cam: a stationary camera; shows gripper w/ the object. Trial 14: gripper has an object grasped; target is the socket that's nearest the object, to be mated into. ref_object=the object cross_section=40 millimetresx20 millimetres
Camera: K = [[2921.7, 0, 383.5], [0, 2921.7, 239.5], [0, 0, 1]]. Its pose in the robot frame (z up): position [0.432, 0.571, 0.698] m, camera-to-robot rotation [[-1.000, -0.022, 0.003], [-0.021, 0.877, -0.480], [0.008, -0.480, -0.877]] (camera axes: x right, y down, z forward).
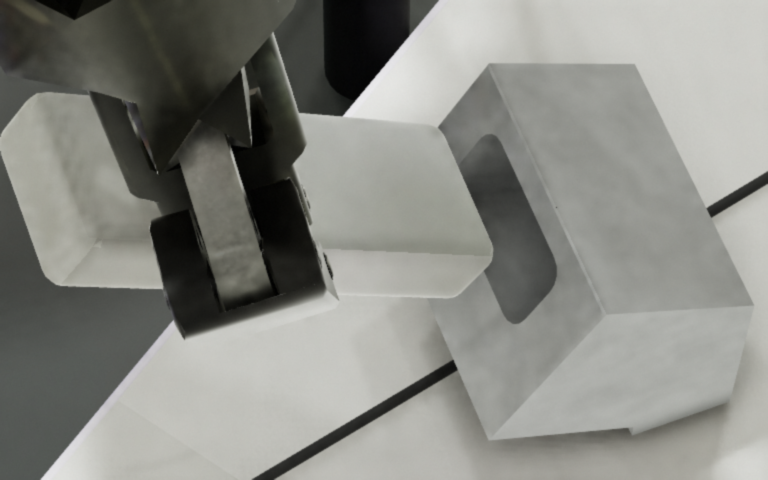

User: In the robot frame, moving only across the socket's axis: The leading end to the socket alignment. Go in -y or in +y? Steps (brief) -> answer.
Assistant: Move down in the image ≈ 4.4 mm, along [-0.06, 0.87, -0.48]
Move away from the camera ≈ 2.6 mm, along [0.59, -0.36, -0.72]
y: 4.4 × 0.87 + 2.6 × -0.36 = 2.9 mm
Final answer: +y

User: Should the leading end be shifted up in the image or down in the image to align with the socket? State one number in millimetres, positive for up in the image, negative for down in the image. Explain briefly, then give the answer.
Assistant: Leading end at [451, 211], socket at [502, 228]
Gap along the axis ≈ 16.7 mm
Pushed straight in, it lands at [508, 209]
Its miss has a component of 18.8 px up in the image
Scale that way ≈ 4.26 px/mm
Offset = 18.8 / 4.26 = 4.4 mm
Final answer: -4.4

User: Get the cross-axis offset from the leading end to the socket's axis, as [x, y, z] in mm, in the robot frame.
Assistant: [1.3, 2.9, -4.1]

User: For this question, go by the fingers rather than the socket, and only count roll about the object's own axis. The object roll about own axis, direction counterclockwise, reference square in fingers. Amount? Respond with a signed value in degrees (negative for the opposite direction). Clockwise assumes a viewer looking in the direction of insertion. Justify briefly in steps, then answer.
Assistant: Across its leading end, its midline runs from [423, 146] to [480, 277]
Square in the fingers, that would run from [429, 141] to [475, 282]
So it's rolled about 7° counterclockwise
Final answer: 7

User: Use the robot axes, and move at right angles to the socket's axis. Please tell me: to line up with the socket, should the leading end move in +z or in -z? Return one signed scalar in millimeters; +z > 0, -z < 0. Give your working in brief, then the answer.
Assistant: Move down in the image ≈ 4.4 mm, along [-0.06, 0.87, -0.48]
Move away from the camera ≈ 2.6 mm, along [0.59, -0.36, -0.72]
z: 4.4 × -0.48 + 2.6 × -0.72 = -4.0 mm
Final answer: -4.0

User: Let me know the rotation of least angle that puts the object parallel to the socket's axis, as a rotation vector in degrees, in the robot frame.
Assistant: [-3, 6, 1]

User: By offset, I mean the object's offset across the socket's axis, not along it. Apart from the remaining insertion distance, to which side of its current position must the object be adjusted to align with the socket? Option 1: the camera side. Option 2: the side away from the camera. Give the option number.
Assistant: 2

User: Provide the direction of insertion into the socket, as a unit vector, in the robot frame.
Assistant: [-0.81, -0.33, -0.49]

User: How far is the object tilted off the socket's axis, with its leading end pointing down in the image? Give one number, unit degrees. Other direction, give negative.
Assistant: 4

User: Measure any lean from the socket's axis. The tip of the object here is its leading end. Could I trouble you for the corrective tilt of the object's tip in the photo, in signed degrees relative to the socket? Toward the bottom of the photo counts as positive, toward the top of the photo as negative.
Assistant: -4°

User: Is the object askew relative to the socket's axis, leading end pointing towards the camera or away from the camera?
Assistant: Away

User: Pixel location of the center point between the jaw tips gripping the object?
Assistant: [243, 183]

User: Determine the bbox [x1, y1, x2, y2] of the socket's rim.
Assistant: [444, 123, 563, 333]

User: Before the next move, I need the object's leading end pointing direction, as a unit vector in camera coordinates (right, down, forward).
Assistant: [0.76, 0.04, 0.65]

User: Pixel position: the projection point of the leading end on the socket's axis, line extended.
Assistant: [445, 230]
